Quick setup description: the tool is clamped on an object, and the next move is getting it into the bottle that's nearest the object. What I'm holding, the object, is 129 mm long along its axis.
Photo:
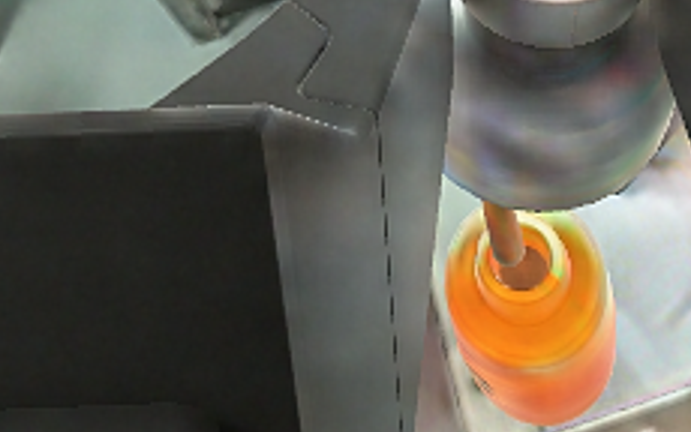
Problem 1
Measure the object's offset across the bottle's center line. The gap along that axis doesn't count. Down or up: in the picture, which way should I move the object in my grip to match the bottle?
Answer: up
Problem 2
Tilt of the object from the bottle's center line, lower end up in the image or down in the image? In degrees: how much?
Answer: 1° down
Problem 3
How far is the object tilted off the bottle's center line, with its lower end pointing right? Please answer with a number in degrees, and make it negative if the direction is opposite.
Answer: -6
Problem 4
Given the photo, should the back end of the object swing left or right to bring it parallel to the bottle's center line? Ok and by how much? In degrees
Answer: 6° left
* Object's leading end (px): [507, 250]
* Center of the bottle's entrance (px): [519, 255]
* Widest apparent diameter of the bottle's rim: 66 px
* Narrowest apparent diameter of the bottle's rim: 61 px
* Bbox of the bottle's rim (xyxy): [488, 223, 550, 289]
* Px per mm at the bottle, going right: 4.3
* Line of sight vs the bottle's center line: 15°
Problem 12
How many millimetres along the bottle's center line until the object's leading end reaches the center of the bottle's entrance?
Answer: Unclear from nearly end-on: roughly 24 to 50 mm. A look from the side would help.
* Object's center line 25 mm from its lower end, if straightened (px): [498, 213]
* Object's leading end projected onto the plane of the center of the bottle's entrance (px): [517, 286]
